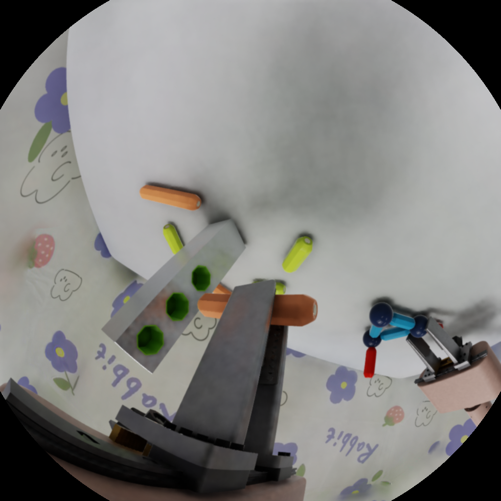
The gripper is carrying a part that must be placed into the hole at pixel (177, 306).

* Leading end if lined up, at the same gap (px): [188, 308]
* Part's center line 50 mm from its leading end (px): [259, 308]

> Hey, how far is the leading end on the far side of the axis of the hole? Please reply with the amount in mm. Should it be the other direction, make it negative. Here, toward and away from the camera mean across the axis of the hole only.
12.8
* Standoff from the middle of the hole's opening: 13.9 mm
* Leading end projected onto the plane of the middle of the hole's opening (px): [191, 302]
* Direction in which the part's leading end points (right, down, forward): [-0.83, 0.11, 0.55]
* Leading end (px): [202, 304]

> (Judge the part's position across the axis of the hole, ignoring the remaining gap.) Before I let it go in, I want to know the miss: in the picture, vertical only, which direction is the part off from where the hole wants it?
Up

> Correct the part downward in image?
Yes
